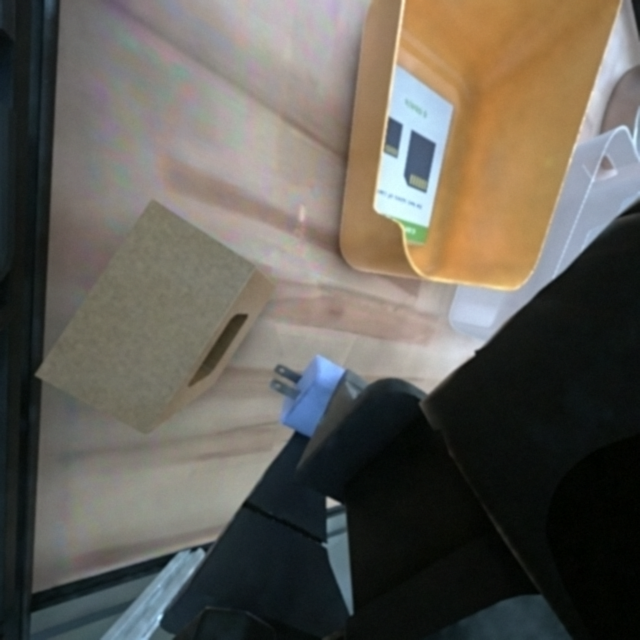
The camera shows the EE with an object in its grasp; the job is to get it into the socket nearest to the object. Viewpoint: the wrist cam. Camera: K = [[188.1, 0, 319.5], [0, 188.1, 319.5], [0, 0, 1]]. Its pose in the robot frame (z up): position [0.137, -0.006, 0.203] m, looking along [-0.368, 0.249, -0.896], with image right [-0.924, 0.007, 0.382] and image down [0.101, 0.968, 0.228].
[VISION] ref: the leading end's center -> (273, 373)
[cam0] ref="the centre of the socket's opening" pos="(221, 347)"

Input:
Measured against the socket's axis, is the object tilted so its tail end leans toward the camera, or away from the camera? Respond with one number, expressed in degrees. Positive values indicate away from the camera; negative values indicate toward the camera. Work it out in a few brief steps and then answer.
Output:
If it were straight, the object would be seen about 91° from end-on
It's seen about 99° from end-on
Its tail end leans 99 - 91 = 8° away from the camera, so its leading end points toward the camera
=> 8
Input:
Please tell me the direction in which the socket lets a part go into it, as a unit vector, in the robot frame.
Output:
[0.75, -0.55, -0.37]
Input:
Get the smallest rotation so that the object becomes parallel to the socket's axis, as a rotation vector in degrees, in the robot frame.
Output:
[5, 7, 0]
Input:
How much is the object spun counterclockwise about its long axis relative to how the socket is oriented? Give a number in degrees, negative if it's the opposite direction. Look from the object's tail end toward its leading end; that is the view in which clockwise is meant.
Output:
17
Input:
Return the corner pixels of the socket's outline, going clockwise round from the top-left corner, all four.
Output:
(234, 313), (250, 313), (211, 373), (183, 390)
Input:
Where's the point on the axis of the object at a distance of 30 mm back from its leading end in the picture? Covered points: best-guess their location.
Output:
(319, 398)
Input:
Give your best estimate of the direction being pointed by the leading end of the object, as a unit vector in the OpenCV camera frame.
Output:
[-0.82, -0.52, -0.23]
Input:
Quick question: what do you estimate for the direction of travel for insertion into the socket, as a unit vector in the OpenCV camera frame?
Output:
[-0.84, -0.54, -0.08]
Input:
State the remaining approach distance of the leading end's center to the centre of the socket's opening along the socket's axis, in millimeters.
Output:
29.3 mm
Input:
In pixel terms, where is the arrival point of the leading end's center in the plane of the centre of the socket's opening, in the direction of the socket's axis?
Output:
(225, 344)
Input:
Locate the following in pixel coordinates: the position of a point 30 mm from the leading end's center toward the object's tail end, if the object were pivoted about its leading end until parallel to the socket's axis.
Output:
(320, 402)
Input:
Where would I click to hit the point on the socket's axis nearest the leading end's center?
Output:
(271, 377)
